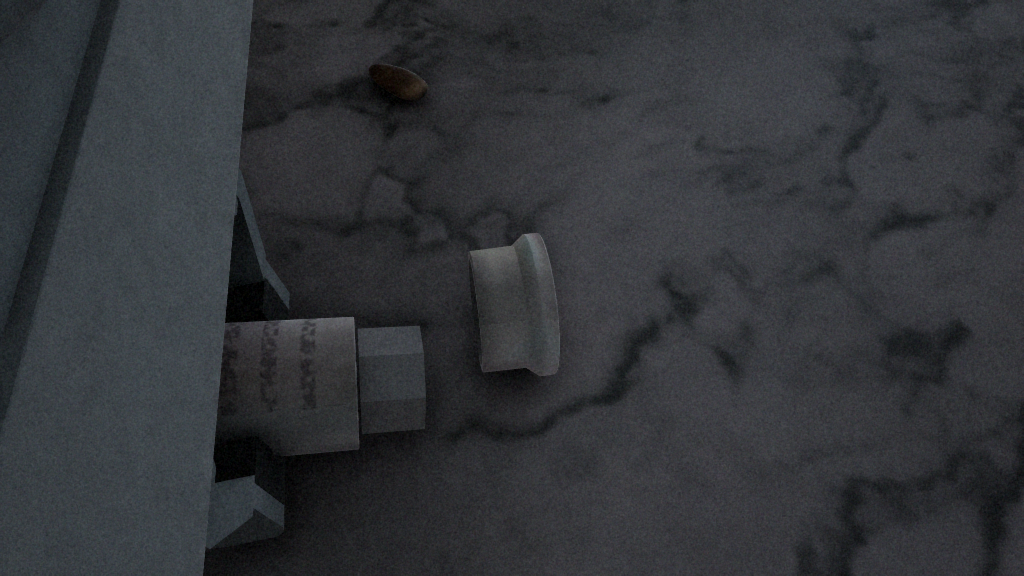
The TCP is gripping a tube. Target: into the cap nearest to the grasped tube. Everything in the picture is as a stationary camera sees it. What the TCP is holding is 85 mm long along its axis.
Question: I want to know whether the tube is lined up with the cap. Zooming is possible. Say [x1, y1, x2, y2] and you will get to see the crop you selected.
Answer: [140, 146, 570, 576]
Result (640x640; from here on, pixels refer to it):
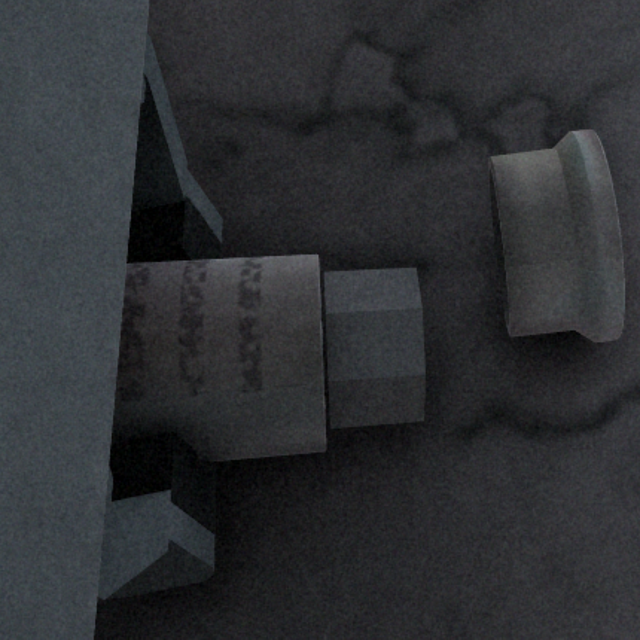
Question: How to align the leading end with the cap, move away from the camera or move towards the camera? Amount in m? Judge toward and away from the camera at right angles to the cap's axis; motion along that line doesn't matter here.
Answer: Can't tell exactly from this view: somewhere between 0.004 m towards and 0.012 m away. A closer look or another angle would help.
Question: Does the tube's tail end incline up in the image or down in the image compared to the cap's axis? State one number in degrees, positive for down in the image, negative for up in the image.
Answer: -4
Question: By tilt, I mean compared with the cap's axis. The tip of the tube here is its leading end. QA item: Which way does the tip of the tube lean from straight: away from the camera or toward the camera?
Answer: The tip leans 7° away from the camera.
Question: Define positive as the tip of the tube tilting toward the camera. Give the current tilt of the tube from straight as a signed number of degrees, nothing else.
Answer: -7
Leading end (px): (418, 344)
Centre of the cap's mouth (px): (498, 246)
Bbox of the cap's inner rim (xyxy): [489, 167, 509, 326]
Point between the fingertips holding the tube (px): (174, 400)
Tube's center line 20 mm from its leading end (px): (280, 354)
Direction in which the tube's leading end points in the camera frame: [0.97, -0.04, 0.22]
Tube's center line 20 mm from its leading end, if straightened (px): (282, 362)
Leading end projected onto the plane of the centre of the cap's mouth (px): (511, 332)
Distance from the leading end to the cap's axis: 0.015 m
